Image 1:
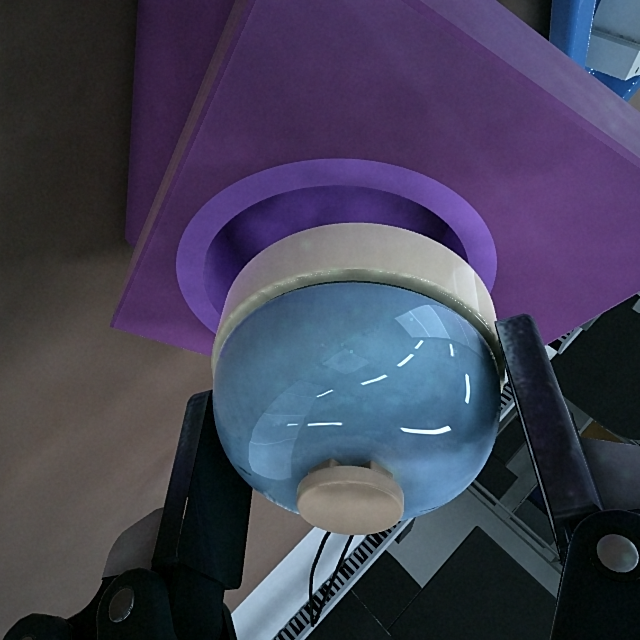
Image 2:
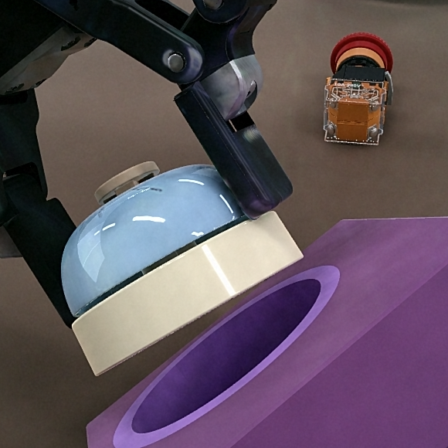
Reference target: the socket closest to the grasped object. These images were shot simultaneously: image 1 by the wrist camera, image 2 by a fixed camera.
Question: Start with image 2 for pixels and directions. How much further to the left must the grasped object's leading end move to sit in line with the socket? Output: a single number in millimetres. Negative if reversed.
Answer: 0.8

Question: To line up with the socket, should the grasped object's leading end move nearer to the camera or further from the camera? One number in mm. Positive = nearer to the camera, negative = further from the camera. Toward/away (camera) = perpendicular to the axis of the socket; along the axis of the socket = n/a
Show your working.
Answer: Image 2: leading end at (201, 316), socket at (225, 351)
Image 1: leading end at (356, 339), socket at (335, 290)
Let g be the gap along the axis, d the offset away from image 2's camera, and s the offset to the right in image 2
s ≈ 0.8 mm
In image 2 it looks 12.0 mm out along the axis: 0.97 g + 0.22 d = 12.0
In image 1 it looks 5.2 mm across the axis (right is positive): -0.82 d + 0.58 s = 5.2
Solving: g = 13.7 mm, d = -5.8 mm
Final answer: -5.8

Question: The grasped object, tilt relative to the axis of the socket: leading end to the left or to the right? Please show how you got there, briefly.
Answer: Leading end at (201, 316)
30 mm back along its center line: (150, 223)
If it were straight, that would be at (136, 231)
The difference has a component of 15.3 px to the right
At about 3.58 px/mm, that's 15.3 / 3.58 = 4.3 mm
Its tail end leans asin(4.3 / 30) = 8° that way, so its leading end points to the left
Final answer: Left

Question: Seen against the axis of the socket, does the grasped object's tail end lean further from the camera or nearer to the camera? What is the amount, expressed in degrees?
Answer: Further, 10 degrees
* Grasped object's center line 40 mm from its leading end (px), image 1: (350, 485)
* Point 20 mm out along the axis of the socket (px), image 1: (335, 355)
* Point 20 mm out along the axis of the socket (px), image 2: (184, 297)
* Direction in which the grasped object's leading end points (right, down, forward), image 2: [0.50, 0.86, -0.09]
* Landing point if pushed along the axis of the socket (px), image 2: (230, 353)
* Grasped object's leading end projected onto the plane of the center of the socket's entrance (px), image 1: (354, 296)

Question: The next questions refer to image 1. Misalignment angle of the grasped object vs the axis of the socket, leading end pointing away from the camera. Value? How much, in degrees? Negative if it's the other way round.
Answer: 13
